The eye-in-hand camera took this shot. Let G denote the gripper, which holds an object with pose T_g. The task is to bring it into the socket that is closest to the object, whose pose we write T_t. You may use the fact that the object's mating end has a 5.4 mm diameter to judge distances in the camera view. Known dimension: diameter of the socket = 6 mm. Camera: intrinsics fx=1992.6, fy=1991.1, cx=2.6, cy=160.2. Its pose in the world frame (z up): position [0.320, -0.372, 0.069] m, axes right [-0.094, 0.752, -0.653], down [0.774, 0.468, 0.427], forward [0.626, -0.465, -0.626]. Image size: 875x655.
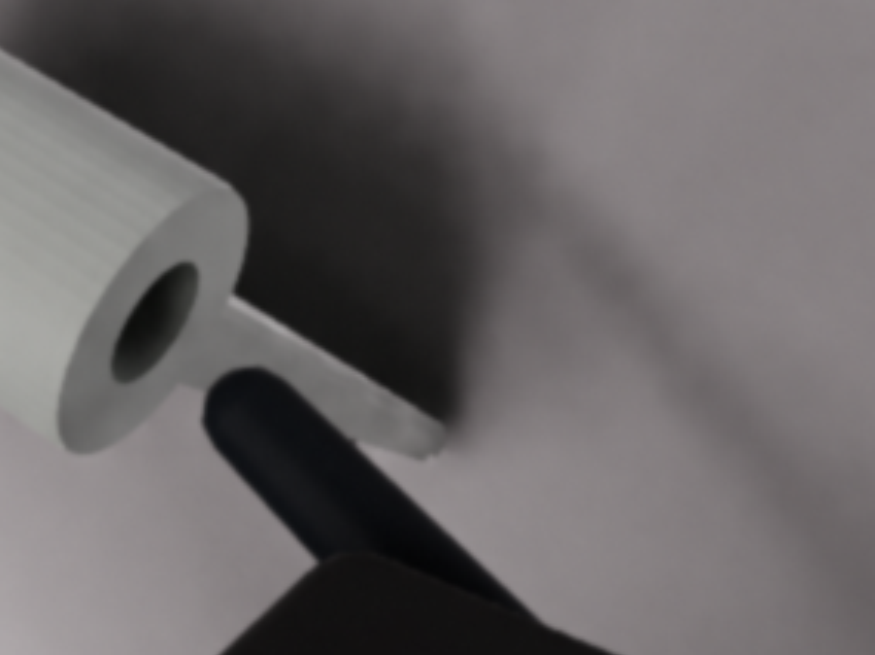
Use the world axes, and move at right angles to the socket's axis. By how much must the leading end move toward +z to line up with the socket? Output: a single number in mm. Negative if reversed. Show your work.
Move toward the bottom of the picture ≈ -0.7 mm, along [0.68, 0.00, 0.73]
Move further from the camera ≈ 0.3 mm, along [0.73, 0.00, -0.68]
z: -0.7 × 0.73 + 0.3 × -0.68 = -0.7 mm
=> -0.7
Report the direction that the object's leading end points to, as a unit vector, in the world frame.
[-0.09, -0.98, -0.19]
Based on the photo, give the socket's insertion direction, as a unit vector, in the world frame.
[0.00, -1.00, 0.00]
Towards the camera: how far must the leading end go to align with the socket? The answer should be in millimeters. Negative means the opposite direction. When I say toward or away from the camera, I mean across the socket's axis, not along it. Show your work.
Leading end at (220, 384), socket at (156, 323)
Gap along the axis ≈ 4.0 mm
Pushed straight in, it lands at (145, 335)
Its miss has a component of 2.7 px nearer to the camera
Scale that way ≈ 8.68 px/mm
Offset = 2.7 / 8.68 = 0.3 mm
=> -0.3
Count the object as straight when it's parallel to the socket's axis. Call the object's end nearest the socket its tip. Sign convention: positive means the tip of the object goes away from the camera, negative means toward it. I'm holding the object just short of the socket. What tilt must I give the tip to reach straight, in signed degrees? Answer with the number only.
-4
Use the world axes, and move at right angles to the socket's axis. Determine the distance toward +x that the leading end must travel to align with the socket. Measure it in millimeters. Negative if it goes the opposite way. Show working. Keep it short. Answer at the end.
Move toward the bottom of the picture ≈ -0.7 mm, along [0.68, 0.00, 0.73]
Move further from the camera ≈ 0.3 mm, along [0.73, 0.00, -0.68]
x: -0.7 × 0.68 + 0.3 × 0.73 = -0.3 mm
=> -0.3
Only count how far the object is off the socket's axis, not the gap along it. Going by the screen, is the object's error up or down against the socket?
The error is down on the screen.
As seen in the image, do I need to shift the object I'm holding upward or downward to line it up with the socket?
upward
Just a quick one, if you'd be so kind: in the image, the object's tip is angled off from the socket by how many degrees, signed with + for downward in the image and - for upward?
-12°
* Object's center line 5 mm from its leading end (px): (302, 466)
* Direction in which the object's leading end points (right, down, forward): [-0.60, -0.61, 0.52]
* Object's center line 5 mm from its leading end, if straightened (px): (319, 448)
